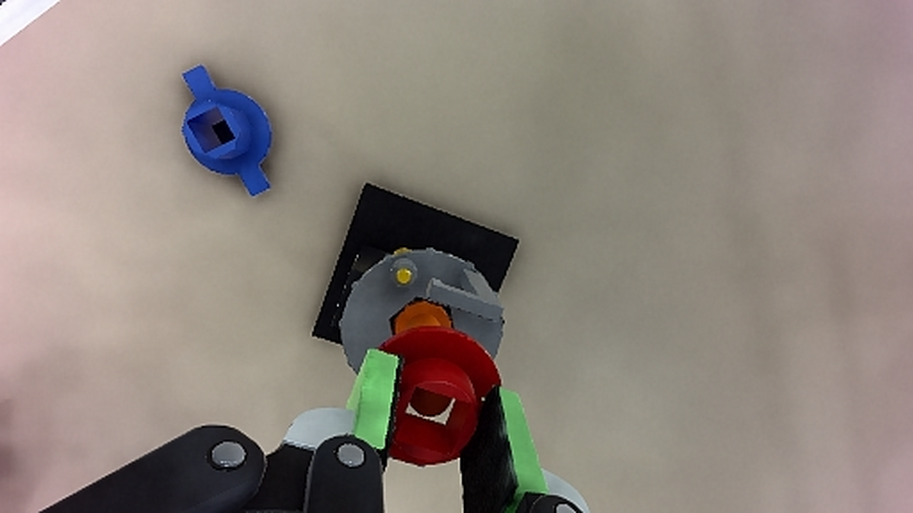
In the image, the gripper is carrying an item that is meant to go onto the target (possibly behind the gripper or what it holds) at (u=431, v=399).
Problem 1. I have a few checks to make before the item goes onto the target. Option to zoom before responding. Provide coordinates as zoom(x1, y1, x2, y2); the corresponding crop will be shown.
zoom(300, 240, 550, 490)
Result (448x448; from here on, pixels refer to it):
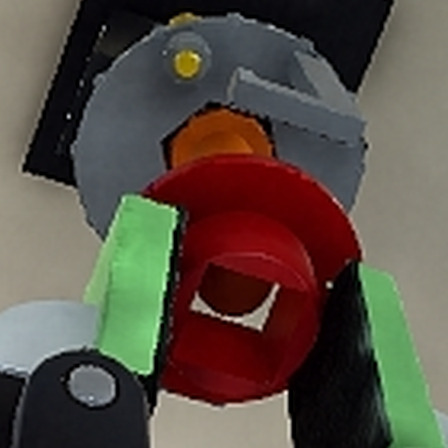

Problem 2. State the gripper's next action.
Shift the item 2 mm farther from the camera. Then guide it straight on.

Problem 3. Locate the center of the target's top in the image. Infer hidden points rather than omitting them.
[236, 284]

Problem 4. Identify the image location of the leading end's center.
[233, 273]

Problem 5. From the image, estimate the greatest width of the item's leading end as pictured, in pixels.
256 px

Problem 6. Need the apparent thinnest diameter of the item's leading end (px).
235 px

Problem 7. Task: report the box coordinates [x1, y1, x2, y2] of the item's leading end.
[104, 151, 359, 389]

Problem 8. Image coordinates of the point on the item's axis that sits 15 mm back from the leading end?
[239, 322]

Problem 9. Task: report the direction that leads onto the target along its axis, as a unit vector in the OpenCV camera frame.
[-0.10, -0.19, 0.98]

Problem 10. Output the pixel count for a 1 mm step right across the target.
6.4

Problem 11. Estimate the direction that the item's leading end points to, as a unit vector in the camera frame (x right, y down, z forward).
[-0.11, -0.18, 0.98]

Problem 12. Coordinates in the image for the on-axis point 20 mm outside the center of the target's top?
[244, 354]

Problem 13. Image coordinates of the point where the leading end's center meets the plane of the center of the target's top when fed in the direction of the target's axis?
[233, 272]
